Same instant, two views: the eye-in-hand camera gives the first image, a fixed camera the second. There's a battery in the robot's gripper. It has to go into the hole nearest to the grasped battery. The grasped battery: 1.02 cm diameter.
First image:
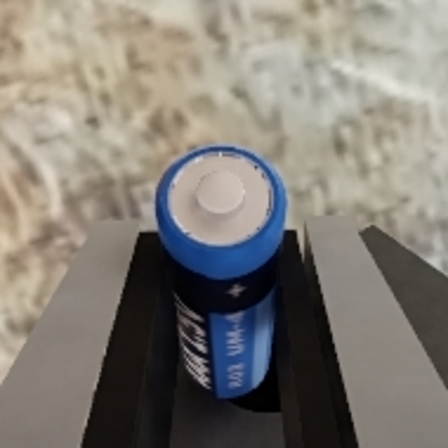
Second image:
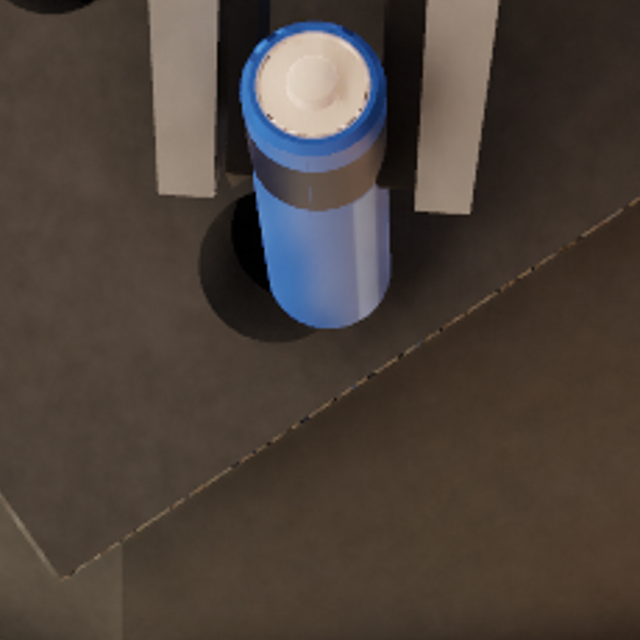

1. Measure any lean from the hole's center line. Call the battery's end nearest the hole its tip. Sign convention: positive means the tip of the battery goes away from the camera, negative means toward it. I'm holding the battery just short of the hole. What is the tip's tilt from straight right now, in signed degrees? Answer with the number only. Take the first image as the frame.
26.0
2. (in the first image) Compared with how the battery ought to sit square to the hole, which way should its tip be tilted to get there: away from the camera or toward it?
Toward it
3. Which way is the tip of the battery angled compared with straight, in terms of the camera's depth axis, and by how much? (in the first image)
Away from the camera, 26.0°
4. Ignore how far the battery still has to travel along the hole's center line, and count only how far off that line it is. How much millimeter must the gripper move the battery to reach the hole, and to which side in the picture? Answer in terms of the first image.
4.8 mm to the right
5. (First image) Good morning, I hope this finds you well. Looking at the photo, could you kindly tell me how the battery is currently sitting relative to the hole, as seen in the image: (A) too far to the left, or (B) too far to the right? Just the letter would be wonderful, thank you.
A
